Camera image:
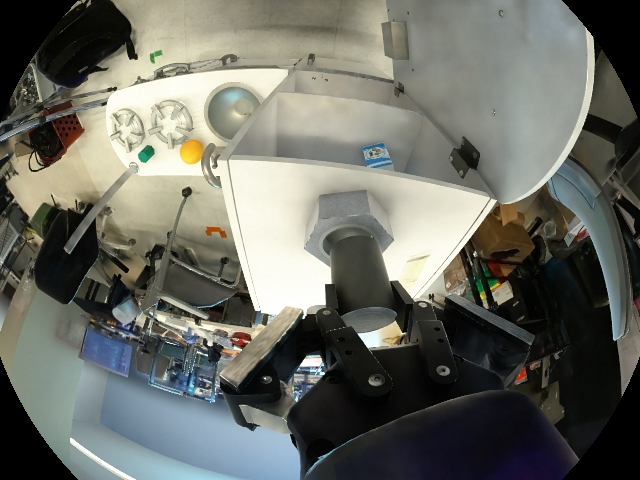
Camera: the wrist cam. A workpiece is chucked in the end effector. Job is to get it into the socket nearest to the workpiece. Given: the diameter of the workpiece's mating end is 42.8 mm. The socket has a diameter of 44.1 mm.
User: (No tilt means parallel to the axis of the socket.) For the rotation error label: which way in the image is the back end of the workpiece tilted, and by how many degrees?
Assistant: Right, 4.3°
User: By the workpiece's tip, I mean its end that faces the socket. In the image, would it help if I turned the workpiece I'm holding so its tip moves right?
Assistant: Yes
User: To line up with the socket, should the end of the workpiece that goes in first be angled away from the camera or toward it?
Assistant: toward
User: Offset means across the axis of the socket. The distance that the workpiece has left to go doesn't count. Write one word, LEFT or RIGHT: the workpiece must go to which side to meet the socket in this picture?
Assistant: LEFT
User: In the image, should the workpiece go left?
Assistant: Yes
